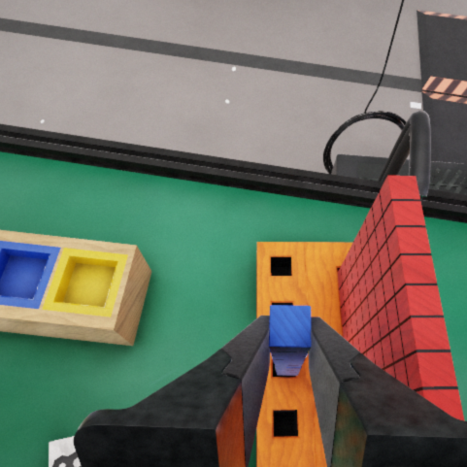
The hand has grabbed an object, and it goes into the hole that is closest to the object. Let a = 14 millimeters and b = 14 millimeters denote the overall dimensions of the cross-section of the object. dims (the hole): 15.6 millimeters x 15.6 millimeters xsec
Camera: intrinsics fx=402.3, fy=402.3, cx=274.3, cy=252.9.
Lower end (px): (287, 364)
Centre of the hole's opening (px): (284, 364)
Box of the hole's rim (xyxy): [271, 352, 296, 377]
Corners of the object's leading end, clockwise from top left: (277, 353), (298, 353), (298, 375), (276, 375)
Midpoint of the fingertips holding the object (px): (289, 322)
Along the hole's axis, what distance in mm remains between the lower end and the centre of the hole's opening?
Hard to tell when looking along the axis: roughly 0 to 23 mm. A side view would help.
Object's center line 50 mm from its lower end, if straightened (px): (295, 348)
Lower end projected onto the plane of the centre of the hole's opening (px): (287, 365)
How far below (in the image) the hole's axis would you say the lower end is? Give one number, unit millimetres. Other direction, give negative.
0.3
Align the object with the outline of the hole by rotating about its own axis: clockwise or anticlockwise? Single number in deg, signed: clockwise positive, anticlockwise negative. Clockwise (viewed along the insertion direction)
-2
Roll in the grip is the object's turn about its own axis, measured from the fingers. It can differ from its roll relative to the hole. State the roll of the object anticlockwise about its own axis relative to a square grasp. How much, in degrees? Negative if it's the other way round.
0
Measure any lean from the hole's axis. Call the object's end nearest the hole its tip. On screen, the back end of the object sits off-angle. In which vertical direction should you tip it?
Up
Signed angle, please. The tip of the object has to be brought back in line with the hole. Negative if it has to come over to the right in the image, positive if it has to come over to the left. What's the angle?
4°
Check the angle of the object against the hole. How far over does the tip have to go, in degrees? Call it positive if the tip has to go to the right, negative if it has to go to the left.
-4°
